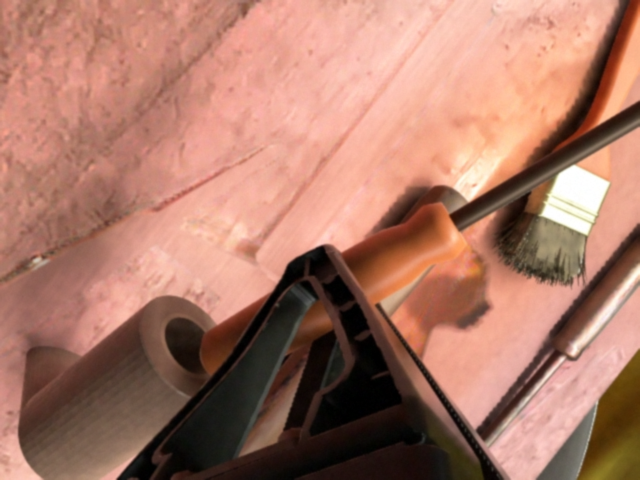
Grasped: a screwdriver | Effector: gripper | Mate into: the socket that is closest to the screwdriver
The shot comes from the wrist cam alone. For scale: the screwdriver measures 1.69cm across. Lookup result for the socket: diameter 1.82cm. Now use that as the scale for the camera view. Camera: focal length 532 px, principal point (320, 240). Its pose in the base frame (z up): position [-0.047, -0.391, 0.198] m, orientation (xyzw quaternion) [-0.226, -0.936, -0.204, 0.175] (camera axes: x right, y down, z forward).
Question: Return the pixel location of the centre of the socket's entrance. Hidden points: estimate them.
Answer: (190, 345)
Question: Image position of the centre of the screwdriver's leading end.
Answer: (210, 362)
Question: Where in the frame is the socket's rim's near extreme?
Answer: (172, 357)
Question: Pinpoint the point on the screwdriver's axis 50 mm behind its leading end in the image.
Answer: (360, 275)
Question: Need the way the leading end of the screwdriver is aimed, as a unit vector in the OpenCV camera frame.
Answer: [-0.82, 0.50, 0.27]
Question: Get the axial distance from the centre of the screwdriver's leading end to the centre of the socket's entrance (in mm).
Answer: 2.5 mm
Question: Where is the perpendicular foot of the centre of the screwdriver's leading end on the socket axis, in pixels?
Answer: (196, 340)
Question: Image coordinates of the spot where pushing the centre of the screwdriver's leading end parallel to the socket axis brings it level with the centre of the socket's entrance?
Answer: (204, 366)
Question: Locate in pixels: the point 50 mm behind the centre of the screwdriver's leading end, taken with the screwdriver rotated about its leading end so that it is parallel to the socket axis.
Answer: (347, 264)
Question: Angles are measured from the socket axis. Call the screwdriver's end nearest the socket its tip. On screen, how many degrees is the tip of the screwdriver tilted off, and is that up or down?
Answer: 5°, up
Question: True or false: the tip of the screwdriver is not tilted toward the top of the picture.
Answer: False
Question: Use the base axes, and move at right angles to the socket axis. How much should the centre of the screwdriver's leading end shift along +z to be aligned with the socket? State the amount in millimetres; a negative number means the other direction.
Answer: -4.3
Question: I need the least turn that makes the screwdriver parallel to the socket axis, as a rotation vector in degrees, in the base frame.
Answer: [2, 2, 6]
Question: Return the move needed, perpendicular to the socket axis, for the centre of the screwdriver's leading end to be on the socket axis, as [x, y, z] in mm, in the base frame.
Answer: [0.2, -5.8, -4.3]
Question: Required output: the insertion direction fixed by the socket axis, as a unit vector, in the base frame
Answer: [0.83, 0.35, -0.43]
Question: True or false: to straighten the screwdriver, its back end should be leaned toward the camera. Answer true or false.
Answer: true
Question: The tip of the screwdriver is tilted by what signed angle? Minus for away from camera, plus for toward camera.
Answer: +4°
